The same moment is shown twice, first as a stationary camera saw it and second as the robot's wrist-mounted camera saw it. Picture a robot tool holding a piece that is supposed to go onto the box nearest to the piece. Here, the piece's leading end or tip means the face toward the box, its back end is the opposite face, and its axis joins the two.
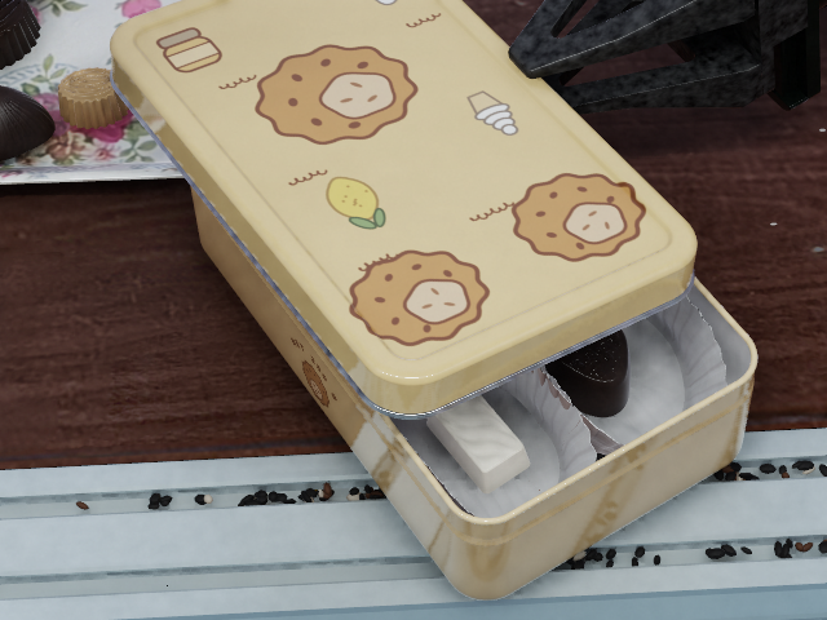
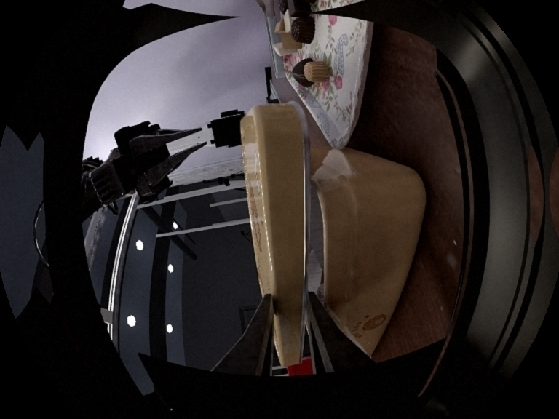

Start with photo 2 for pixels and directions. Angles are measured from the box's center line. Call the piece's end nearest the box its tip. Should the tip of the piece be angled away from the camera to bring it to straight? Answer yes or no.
no
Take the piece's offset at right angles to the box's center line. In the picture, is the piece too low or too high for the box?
It's too high in the picture.
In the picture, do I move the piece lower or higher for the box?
Move it lower in the picture.
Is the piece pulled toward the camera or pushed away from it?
pulled
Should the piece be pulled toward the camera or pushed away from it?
pushed
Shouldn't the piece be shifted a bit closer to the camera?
No
